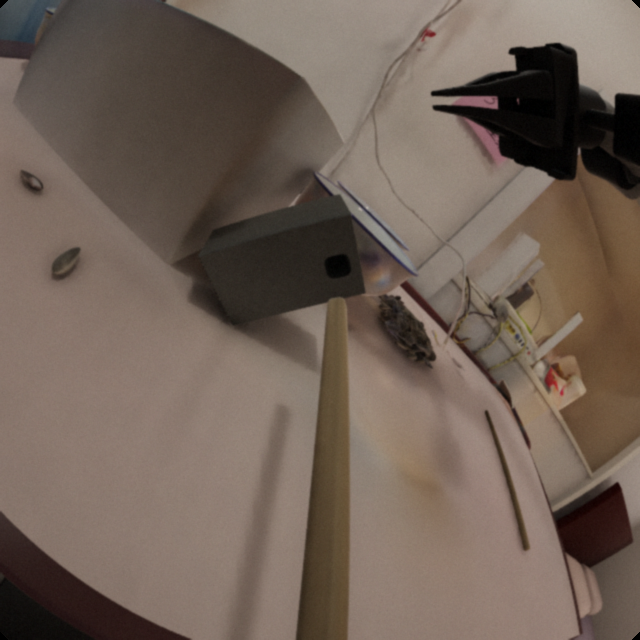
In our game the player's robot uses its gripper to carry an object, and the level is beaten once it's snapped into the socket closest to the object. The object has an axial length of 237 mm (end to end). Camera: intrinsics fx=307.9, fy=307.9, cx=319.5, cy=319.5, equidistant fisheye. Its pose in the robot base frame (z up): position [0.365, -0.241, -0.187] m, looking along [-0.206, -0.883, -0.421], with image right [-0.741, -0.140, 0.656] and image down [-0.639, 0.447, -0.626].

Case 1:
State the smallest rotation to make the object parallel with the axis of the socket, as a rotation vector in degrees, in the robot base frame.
[-1, 0, 12]
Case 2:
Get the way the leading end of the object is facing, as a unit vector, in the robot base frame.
[0.10, -1.00, -0.01]
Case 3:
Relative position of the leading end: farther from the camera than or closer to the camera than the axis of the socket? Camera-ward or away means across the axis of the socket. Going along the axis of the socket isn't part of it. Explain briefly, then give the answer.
Leading end at [337, 304], socket at [337, 266]
Gap along the axis ≈ 32.1 mm
Pushed straight in, it lands at [328, 264]
Its miss has a component of 4.9 px closer to the camera
Scale that way ≈ 1.9 px/mm
Offset = 4.9 / 1.9 = 2.6 mm
=> closer
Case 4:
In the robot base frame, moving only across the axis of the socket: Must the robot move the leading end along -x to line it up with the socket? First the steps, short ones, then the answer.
Move right ≈ 4.1 mm, along [-0.55, -0.17, 0.82]
Move farther from the camera ≈ 2.6 mm, along [-0.78, -0.24, -0.57]
x: 4.1 × -0.55 + 2.6 × -0.78 = -4.3 mm
=> yes
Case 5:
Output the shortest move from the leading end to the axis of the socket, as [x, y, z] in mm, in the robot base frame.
[-4.3, -1.3, 1.9]
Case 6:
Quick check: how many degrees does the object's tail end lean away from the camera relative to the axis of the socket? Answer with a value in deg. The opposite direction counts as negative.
-10
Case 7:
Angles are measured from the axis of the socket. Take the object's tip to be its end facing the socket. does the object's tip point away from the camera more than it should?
yes
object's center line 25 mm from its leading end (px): [336, 342]
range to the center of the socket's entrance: 14.3 cm
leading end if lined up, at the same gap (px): [349, 307]
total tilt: 12°
